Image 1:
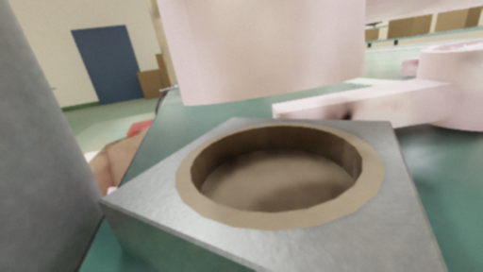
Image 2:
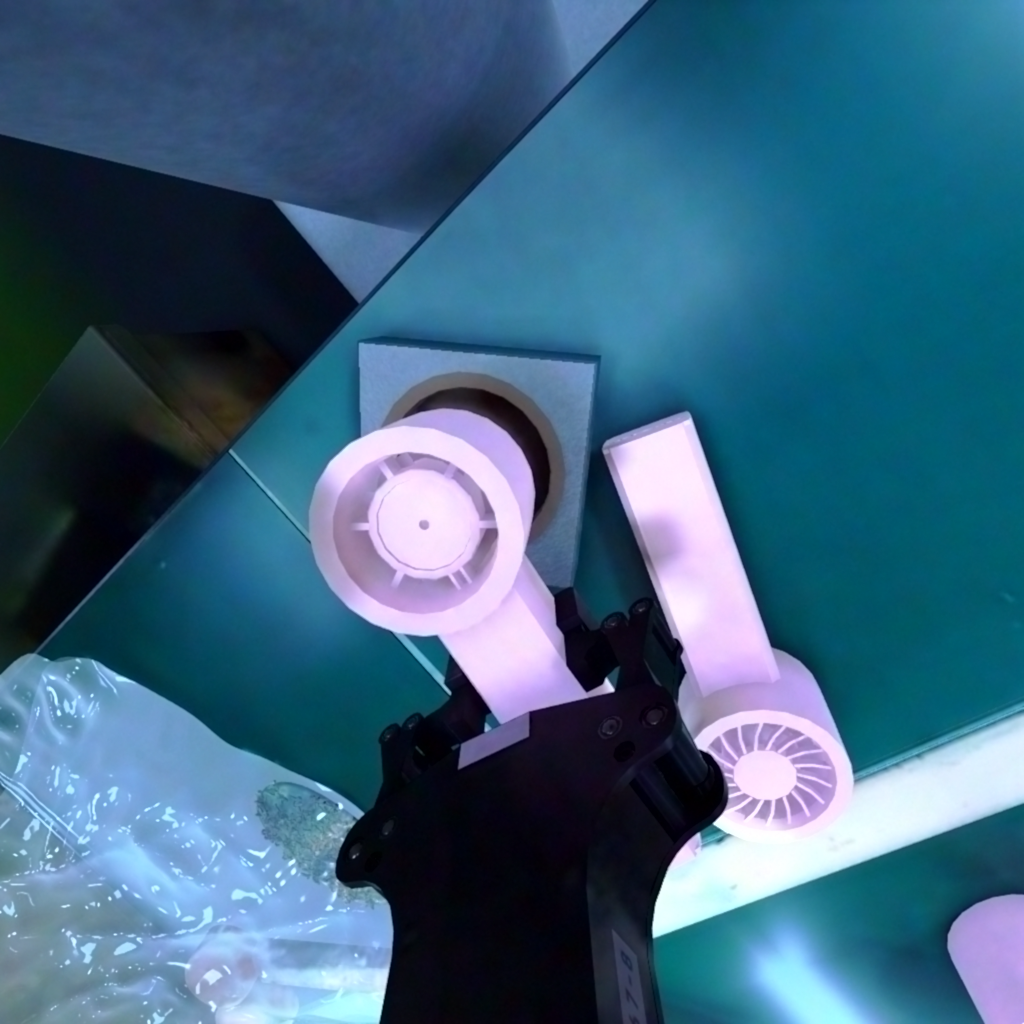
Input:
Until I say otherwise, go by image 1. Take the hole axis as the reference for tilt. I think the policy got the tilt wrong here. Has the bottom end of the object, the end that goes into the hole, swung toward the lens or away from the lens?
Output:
toward
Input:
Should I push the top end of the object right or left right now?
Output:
Right
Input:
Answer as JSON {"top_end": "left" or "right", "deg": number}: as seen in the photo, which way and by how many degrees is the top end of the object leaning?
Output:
{"top_end": "left", "deg": 2}
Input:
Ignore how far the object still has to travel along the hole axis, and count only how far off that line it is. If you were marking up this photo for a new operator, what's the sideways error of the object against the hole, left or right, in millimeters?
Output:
Right, 1.2 mm
